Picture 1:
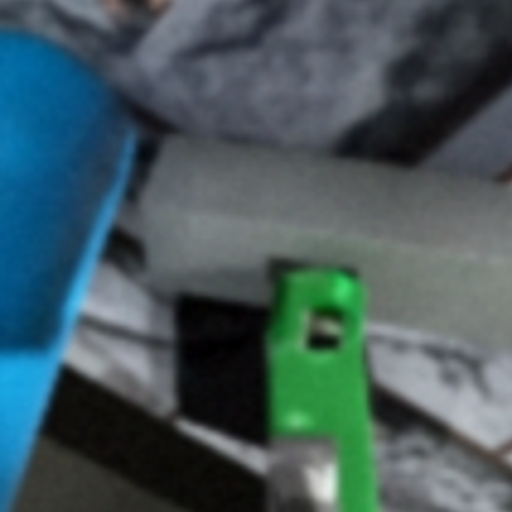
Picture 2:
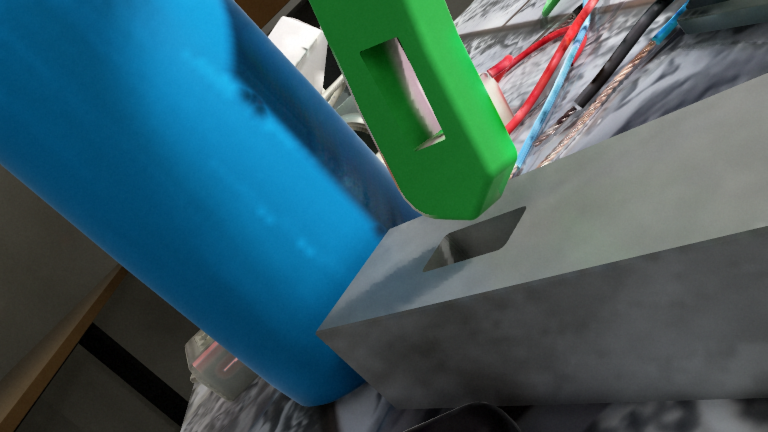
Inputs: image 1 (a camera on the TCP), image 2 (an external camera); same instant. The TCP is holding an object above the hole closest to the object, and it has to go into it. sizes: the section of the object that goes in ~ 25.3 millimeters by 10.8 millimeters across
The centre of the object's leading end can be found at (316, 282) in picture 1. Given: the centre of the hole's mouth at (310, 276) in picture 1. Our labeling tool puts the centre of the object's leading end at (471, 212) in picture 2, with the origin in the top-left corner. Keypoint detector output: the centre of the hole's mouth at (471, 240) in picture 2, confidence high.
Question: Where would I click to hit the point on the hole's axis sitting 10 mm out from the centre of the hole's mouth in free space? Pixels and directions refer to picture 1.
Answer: (303, 302)
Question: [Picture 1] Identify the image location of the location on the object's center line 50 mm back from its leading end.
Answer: (318, 397)
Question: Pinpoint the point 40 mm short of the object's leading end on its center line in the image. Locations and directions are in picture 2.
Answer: (387, 24)
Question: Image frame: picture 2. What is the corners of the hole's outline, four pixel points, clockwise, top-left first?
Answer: (445, 234), (529, 204), (503, 248), (420, 273)
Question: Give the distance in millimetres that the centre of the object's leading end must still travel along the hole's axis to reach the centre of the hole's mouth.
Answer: 4.5 mm
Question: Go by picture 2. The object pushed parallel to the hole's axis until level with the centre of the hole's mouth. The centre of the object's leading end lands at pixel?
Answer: (486, 227)
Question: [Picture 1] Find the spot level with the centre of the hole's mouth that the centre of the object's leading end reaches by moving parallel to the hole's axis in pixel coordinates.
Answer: (319, 270)
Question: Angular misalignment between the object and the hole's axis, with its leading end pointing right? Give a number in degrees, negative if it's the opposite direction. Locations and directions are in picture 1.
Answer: -8
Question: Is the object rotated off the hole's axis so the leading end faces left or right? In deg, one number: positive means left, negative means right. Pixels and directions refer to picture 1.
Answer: 8
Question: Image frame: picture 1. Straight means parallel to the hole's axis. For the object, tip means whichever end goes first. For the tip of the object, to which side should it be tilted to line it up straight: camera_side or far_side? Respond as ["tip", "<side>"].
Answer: ["tip", "camera_side"]
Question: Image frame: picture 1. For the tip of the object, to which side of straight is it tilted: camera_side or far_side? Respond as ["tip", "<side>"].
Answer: ["tip", "far_side"]
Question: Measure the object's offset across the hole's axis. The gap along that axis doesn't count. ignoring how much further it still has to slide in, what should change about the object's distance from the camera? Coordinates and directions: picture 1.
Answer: make it farther
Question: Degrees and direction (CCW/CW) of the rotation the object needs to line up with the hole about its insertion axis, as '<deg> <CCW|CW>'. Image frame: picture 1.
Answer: 2 CW
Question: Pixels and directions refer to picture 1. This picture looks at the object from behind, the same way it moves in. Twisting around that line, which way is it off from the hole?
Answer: Counterclockwise.
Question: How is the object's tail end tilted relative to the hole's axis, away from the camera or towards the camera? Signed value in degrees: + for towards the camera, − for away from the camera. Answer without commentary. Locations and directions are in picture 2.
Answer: -1
